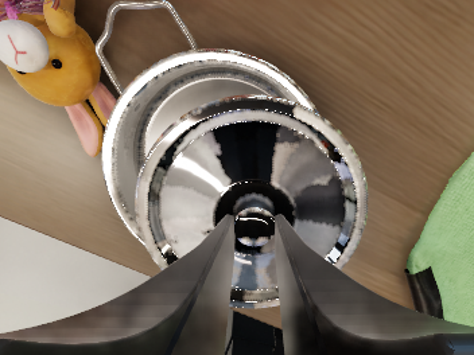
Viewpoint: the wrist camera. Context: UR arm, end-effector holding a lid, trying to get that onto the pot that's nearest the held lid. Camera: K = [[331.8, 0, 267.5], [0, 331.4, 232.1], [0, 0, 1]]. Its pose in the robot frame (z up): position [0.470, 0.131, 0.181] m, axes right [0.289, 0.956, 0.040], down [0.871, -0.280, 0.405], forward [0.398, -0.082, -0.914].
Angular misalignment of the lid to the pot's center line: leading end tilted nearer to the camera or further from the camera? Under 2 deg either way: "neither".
nearer
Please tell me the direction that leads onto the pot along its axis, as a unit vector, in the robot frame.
[0.00, 0.00, -1.00]
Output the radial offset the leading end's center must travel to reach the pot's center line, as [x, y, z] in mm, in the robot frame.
[-18.8, -9.8, 0.0]
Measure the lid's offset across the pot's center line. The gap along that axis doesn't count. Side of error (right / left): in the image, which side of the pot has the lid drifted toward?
Right
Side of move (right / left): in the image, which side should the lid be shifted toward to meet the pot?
Left
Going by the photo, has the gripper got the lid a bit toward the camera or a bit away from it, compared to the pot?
A bit away from the camera, 12.3 mm.
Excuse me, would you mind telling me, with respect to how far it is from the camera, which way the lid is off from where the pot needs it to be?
Too far from the camera
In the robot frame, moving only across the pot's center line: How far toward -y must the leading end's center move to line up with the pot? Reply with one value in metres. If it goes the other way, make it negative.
0.0098
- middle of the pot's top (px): (219,177)
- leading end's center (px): (254,216)
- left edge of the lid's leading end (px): (154,202)
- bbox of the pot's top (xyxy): [101, 48, 332, 276]
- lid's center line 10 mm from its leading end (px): (254,226)
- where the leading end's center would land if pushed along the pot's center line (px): (254,210)
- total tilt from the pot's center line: 4 deg
